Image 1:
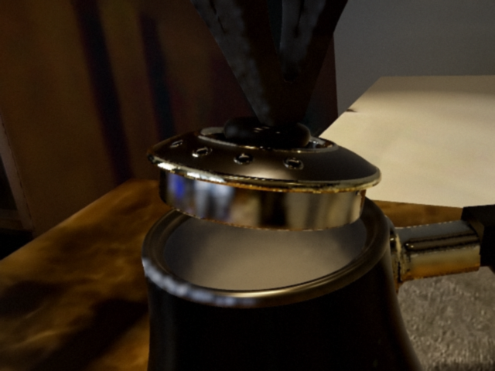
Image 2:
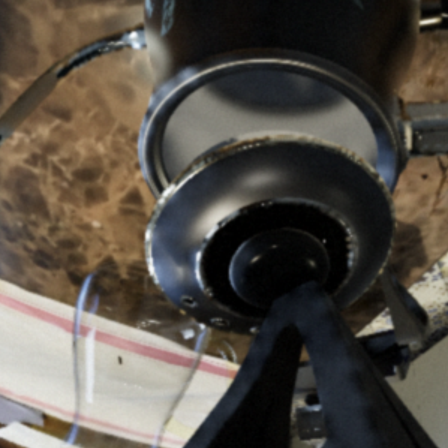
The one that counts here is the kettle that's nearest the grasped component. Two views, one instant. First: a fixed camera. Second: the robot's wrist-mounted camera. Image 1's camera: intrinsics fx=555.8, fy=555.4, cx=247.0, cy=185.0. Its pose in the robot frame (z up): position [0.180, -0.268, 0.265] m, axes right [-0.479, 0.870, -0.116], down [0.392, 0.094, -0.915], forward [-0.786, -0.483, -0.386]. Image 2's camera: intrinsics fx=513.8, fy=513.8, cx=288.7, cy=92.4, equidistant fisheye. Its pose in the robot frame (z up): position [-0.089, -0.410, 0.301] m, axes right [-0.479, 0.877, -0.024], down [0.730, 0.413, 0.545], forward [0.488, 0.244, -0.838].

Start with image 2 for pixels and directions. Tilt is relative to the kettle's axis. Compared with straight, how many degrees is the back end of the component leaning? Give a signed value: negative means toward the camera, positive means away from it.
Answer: -12°

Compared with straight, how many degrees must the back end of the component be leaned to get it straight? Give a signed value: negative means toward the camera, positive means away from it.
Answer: +12°

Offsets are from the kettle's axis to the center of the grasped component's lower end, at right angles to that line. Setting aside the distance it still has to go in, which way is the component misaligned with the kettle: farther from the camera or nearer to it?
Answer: Farther

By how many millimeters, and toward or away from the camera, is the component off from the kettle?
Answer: 9.5 mm away from the camera.

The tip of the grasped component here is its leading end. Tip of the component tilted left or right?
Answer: Left

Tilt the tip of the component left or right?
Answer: Right
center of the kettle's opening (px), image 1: [262, 225]
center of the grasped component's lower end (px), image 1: [259, 200]
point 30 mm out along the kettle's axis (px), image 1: [253, 149]
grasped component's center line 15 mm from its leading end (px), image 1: [264, 158]
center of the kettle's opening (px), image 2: [268, 173]
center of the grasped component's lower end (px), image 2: [267, 223]
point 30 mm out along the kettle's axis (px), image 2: [263, 239]
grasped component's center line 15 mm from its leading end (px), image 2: [275, 251]
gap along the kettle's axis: 14.4 mm
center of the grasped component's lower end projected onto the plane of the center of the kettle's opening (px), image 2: [270, 193]
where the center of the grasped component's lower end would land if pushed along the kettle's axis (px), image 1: [264, 237]

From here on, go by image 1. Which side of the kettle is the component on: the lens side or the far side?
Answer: the lens side
